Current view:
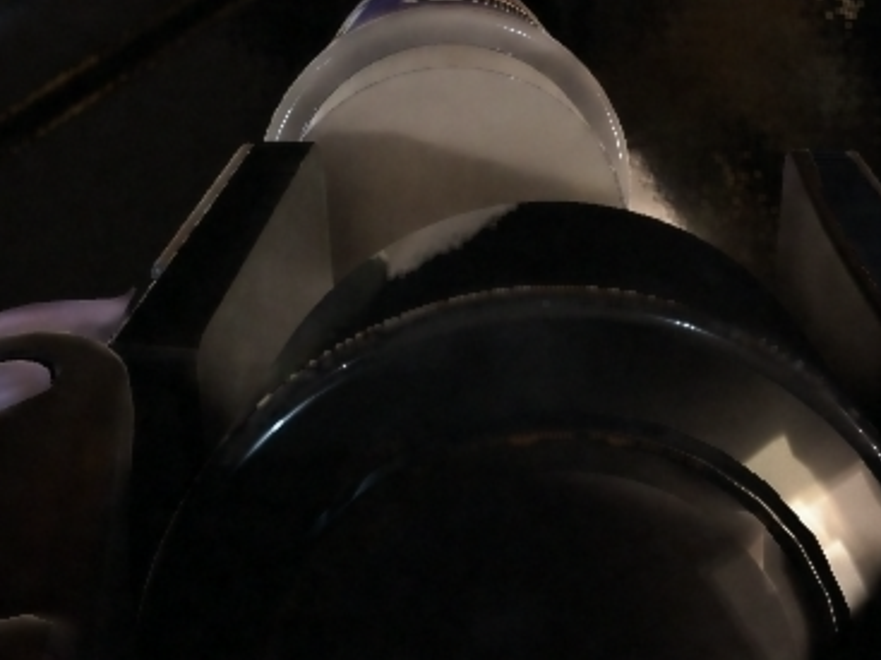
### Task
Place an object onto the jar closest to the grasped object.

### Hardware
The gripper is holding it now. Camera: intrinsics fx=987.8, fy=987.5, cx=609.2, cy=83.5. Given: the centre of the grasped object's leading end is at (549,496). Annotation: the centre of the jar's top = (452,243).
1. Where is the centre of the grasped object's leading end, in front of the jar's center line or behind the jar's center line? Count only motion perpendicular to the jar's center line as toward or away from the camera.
Behind

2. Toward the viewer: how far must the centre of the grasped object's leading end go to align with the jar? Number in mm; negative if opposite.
+8.0

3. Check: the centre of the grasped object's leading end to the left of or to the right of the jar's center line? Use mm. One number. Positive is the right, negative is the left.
+5.5

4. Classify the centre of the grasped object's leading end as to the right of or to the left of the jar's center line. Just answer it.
Right

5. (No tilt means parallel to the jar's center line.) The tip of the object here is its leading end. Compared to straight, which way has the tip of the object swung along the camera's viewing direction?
Away from the camera

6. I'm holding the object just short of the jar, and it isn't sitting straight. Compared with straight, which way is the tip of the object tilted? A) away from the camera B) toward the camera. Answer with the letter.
A

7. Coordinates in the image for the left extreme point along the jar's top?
(265,272)

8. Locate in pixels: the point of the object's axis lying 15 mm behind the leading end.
(553,627)

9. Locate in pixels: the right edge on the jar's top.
(628,216)

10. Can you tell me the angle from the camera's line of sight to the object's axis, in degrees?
28.4°

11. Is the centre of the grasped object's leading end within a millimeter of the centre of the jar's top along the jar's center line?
No

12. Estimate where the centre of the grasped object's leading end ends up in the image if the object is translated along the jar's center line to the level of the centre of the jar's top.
(511,304)
